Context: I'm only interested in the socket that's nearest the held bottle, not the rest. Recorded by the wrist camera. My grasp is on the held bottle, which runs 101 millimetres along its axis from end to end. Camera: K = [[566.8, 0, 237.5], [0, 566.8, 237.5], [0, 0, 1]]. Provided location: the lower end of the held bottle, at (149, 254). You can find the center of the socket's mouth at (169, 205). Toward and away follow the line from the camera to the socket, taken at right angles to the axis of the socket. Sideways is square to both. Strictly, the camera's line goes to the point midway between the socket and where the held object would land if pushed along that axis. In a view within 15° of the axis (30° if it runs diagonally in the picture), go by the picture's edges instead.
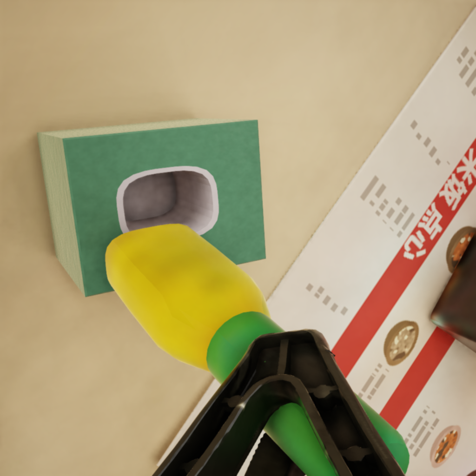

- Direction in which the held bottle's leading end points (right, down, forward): [-0.50, -0.36, 0.79]
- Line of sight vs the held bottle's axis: 32°
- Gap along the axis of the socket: 18 mm
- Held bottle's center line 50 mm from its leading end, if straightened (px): (217, 303)
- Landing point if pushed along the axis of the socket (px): (133, 242)
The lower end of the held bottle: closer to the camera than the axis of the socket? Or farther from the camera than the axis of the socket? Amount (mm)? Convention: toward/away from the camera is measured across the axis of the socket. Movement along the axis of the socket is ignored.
Closer, 5 mm
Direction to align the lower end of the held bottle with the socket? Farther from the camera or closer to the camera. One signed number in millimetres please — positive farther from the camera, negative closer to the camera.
5
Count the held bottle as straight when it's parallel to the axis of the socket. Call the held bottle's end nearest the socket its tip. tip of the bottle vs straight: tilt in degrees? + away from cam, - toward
-9°
